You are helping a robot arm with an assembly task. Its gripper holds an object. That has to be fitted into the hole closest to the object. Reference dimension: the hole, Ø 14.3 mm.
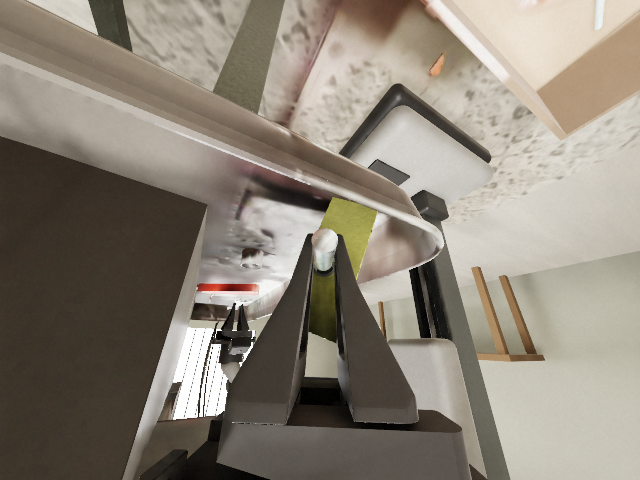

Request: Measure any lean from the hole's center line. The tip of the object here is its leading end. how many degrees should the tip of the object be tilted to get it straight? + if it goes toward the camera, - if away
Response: +4°
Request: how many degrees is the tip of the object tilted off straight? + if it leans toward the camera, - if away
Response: -4°
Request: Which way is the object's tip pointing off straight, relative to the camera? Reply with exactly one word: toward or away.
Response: away
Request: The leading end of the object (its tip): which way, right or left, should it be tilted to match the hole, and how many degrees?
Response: Right, 4°
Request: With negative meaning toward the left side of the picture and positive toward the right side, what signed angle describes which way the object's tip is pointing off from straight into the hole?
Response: -4°
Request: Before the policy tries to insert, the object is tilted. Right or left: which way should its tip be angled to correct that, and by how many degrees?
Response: Right, 4 degrees
